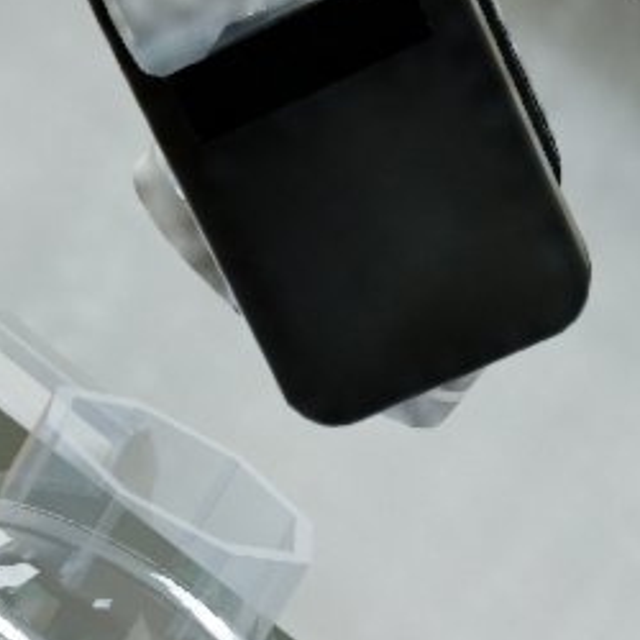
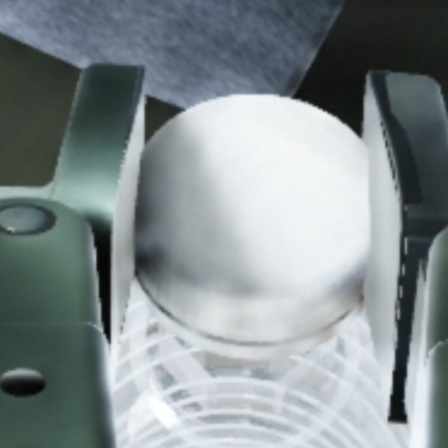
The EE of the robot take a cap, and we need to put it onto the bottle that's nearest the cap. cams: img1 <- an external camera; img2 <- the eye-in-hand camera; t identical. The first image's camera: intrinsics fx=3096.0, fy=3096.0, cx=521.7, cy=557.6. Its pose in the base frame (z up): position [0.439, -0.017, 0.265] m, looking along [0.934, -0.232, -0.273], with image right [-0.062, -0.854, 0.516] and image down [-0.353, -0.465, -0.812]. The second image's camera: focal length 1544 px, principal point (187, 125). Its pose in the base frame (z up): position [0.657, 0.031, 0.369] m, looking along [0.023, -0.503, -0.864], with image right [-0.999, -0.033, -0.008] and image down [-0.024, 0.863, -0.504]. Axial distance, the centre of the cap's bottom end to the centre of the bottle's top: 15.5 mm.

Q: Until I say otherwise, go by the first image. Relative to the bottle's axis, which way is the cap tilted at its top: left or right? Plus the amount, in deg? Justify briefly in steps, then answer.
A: Leading end at (288, 296)
10 mm back along its center line: (377, 190)
If it were straight, that would be at (358, 178)
The difference has a component of 22.5 px right
At about 14.23 px/mm, that's 22.5 / 14.23 = 1.6 mm
Its top leans asin(1.6 / 10) = 9° that way, so its leading end points left
=> 9 degrees right
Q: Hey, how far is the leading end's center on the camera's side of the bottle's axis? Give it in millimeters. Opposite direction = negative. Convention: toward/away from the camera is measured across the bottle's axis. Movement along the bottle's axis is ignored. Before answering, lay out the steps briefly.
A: The first image: leading end at (288, 296), bottle at (183, 474)
The second image: leading end at (253, 251), bottle at (247, 306)
Let g be the gap along the axis, d the offset away from the first image's camera, and s the offset to the right in the first image
s ≈ -0.1 mm
In the first image it looks 14.7 mm out along the axis: 0.95 g + 0.31 d = 14.7
In the second image it looks 0.2 mm across the axis (right is positive): -1.0 d + 0.09 s = 0.2
Solving: g = 15.5 mm, d = -0.2 mm
=> 0.2
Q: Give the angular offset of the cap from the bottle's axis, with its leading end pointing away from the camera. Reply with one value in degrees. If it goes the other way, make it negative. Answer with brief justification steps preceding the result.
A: If it were straight, the cap would be seen about 76° from end-on
It's seen about 77° from end-on
Its top leans 77 - 76 = 1° away from the camera, so its leading end points towards the camera
=> -1
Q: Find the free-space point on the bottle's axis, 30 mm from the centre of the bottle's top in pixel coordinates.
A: (391, 124)
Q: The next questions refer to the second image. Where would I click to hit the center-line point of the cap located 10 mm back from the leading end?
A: (256, 197)
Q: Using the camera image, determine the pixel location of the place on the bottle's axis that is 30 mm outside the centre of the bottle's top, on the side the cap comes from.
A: (255, 190)
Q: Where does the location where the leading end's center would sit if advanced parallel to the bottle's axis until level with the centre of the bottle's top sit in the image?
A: (249, 306)
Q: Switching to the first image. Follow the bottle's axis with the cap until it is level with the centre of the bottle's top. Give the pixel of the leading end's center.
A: (182, 474)
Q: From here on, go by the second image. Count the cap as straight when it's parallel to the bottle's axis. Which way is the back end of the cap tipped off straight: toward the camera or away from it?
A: The back end is tipped away from the camera.
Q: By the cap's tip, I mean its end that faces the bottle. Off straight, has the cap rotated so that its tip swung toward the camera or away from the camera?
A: Toward the camera
